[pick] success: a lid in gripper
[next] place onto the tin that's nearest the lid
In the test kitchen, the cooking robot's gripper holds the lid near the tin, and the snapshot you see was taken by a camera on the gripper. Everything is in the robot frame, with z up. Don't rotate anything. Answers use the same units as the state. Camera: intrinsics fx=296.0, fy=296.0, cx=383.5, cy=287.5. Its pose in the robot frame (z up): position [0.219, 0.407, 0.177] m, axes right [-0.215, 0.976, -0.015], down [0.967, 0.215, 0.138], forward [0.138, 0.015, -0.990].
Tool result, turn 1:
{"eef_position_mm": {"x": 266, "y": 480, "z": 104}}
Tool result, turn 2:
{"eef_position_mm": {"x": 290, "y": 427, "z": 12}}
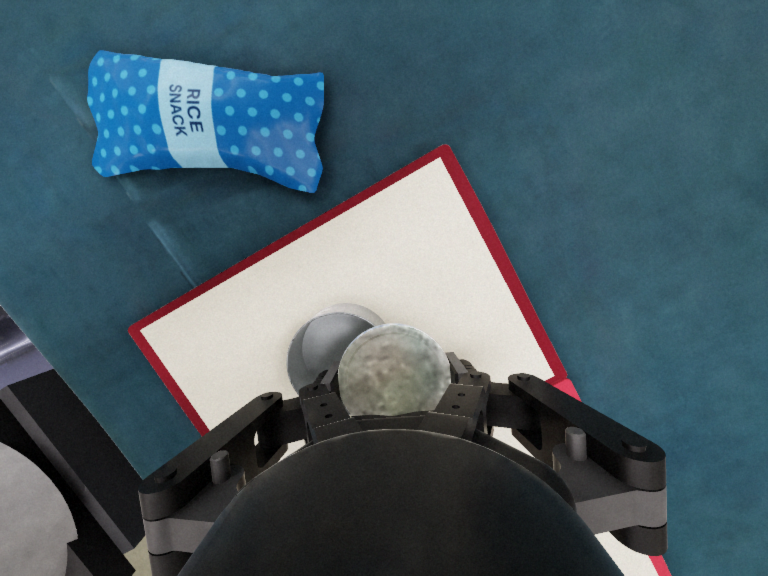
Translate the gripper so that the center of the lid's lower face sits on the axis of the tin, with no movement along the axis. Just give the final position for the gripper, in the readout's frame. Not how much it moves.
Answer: {"x": 290, "y": 398, "z": 12}
